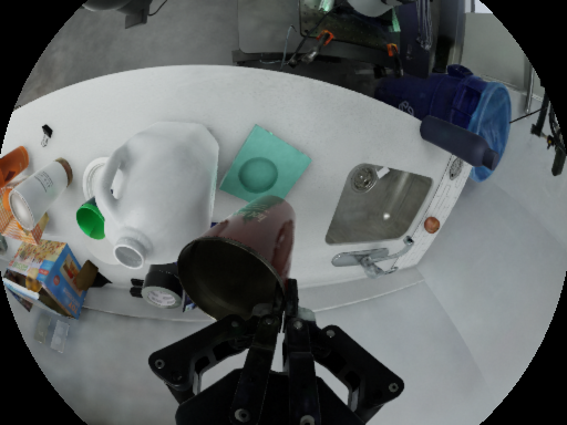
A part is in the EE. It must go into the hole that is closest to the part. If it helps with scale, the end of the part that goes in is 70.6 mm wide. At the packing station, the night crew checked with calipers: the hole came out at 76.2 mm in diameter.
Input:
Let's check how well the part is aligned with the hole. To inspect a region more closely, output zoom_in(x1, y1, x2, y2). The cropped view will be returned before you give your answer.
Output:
zoom_in(190, 120, 430, 360)
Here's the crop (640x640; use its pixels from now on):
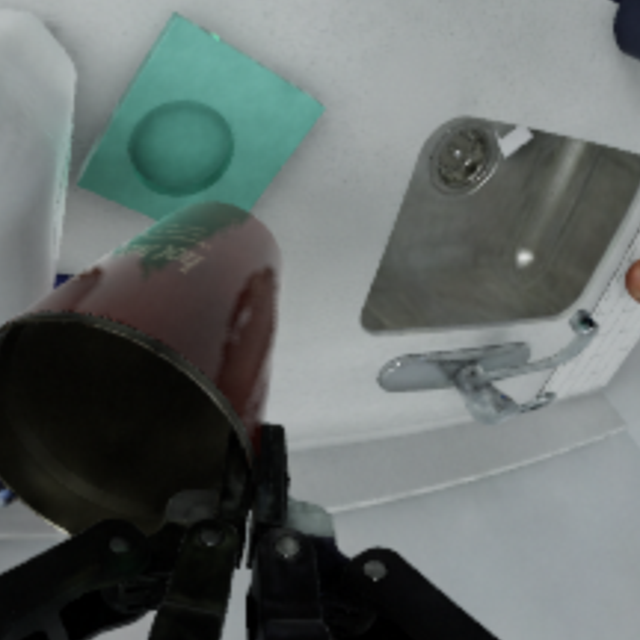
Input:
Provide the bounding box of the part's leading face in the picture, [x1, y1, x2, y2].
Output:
[150, 200, 284, 328]
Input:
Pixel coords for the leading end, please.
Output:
(215,267)
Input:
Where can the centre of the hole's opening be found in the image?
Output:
(181,150)
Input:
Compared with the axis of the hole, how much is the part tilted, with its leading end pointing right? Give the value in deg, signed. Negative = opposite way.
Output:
19.3
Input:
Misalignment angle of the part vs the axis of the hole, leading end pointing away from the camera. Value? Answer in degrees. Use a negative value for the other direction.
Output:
20.9
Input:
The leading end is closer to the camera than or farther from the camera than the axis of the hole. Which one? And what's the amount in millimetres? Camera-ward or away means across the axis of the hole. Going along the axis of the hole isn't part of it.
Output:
Can't tell exactly from this view: somewhere between 6.0 mm closer and 4.0 mm farther. A closer look or another angle would help.
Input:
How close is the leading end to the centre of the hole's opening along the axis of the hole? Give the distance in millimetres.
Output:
Unclear from this far: roughly 124 to 163 mm. A closer look would settle it.
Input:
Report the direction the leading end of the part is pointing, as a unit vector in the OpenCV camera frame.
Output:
[0.18, -0.34, 0.92]
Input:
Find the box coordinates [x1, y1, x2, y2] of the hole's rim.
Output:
[127, 100, 233, 196]
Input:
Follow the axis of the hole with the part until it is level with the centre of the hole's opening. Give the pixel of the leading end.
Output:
(181,148)
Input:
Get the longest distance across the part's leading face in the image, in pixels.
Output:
138 px
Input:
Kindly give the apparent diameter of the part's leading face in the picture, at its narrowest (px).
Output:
123 px
